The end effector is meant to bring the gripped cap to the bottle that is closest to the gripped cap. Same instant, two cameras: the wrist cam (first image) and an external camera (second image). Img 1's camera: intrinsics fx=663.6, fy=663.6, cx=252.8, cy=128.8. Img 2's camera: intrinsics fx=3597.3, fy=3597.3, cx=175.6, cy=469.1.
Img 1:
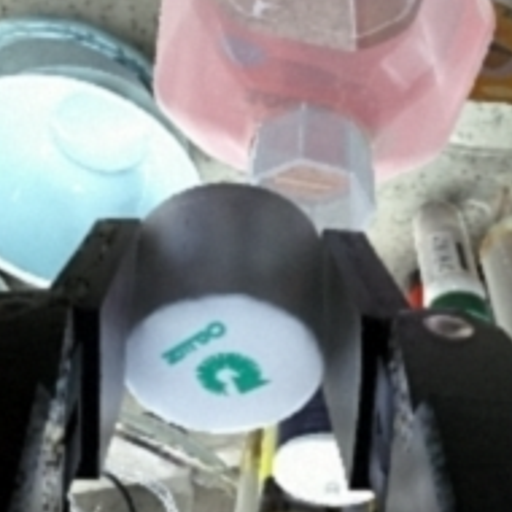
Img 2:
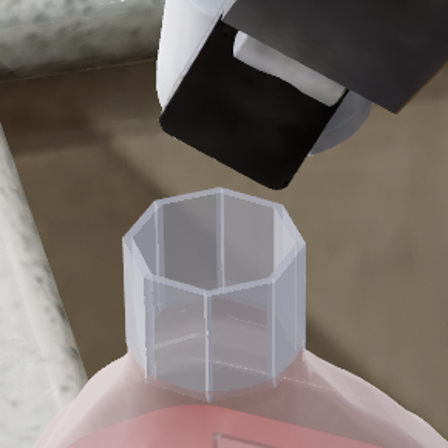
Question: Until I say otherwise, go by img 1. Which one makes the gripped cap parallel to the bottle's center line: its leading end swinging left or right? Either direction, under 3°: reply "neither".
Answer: Right
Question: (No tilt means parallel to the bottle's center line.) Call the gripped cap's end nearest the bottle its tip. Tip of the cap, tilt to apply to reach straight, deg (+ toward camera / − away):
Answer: 4°
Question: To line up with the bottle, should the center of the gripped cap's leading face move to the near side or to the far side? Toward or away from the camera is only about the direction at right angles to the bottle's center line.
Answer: Far side
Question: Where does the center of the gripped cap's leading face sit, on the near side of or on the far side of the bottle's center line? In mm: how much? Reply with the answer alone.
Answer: Near side, 4.5 mm
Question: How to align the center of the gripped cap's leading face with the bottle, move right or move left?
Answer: Right
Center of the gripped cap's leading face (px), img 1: (227, 259)
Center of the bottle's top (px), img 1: (306, 213)
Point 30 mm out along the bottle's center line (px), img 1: (300, 335)
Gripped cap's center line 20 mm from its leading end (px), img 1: (224, 351)
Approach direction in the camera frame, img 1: [0.10, -0.56, 0.82]
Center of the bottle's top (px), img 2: (214, 240)
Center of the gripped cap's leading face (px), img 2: (265, 87)
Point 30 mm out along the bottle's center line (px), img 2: (211, 73)
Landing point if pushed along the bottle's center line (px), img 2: (265, 193)
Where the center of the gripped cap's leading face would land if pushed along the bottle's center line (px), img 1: (240, 188)
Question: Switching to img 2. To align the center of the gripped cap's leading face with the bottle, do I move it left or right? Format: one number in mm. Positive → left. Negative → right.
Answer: +7.9
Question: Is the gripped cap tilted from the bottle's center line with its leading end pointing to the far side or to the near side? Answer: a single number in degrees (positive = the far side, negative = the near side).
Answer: +7
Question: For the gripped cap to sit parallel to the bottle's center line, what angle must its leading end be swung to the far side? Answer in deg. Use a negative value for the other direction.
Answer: -7
